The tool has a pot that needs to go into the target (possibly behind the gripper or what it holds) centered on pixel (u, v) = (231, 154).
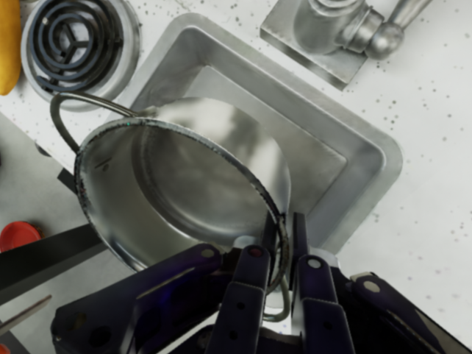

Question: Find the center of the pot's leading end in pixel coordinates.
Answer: (211, 171)
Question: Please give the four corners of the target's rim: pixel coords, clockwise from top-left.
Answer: (186, 20), (392, 156), (279, 298), (99, 152)
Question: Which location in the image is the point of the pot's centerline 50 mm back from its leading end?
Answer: (179, 215)
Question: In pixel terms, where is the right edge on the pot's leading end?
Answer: (281, 179)
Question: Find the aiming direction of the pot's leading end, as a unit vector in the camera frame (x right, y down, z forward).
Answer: [0.34, -0.47, 0.81]
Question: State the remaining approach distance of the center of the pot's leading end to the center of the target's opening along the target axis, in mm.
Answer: Can't tell exactly when looking along the axis: about 37 to 61 mm. A look from the side would help.
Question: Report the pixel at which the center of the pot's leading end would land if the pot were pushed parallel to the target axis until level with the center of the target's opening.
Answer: (223, 169)
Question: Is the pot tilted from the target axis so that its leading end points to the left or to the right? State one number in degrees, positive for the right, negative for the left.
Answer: 11
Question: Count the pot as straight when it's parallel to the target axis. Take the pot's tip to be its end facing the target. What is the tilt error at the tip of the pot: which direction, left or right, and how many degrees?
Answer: Right, 11°
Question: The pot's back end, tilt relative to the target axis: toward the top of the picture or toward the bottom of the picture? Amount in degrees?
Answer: down, 29 degrees
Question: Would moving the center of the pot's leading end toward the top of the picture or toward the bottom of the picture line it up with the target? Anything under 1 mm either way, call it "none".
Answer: up
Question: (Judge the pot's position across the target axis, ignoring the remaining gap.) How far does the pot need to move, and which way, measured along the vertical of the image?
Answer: 14.6 mm toward the top
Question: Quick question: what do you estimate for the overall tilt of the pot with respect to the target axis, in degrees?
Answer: 31 degrees
